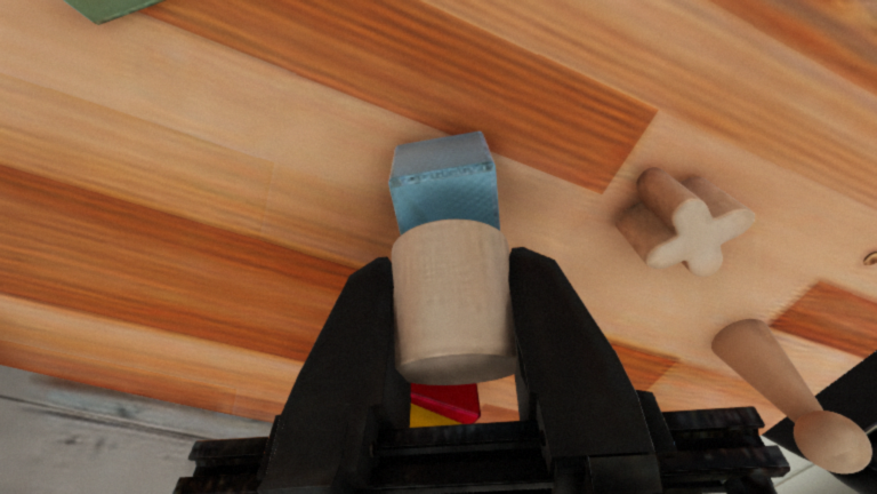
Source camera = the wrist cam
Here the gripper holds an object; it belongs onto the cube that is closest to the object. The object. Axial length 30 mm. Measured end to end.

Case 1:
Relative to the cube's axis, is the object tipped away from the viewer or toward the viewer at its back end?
away

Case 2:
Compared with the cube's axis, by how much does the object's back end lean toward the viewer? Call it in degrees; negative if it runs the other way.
-27

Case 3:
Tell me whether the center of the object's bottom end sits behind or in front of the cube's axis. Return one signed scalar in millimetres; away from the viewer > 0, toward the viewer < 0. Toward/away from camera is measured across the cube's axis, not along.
0
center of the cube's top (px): [448, 223]
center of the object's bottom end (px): [449, 249]
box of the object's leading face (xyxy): [391, 217, 507, 275]
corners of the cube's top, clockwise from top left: [385, 182], [495, 163], [504, 259], [409, 273]
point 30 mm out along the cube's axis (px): [456, 290]
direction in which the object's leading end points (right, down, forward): [-0.05, -0.87, 0.49]

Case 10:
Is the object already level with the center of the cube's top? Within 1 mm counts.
no
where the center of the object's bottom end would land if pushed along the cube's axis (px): [446, 222]
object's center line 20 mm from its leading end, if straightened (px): [455, 302]
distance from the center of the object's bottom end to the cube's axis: 1 mm
